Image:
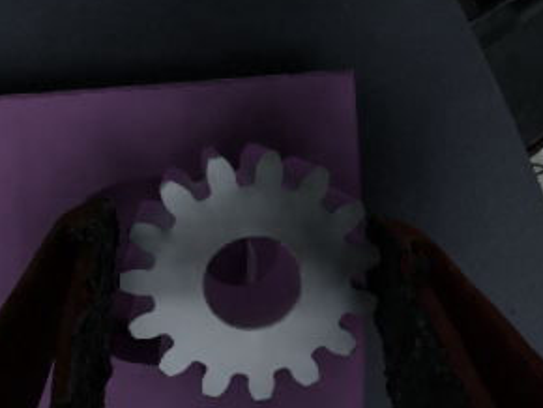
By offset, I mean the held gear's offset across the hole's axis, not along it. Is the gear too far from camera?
No
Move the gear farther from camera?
Yes
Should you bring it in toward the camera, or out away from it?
Out away from it
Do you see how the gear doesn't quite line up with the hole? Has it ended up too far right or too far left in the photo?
It's ended up too far right.
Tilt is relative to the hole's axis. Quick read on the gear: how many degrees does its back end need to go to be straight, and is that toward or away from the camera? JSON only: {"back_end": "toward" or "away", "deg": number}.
{"back_end": "away", "deg": 4}
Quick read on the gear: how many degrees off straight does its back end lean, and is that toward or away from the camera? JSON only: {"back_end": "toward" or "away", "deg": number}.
{"back_end": "toward", "deg": 4}
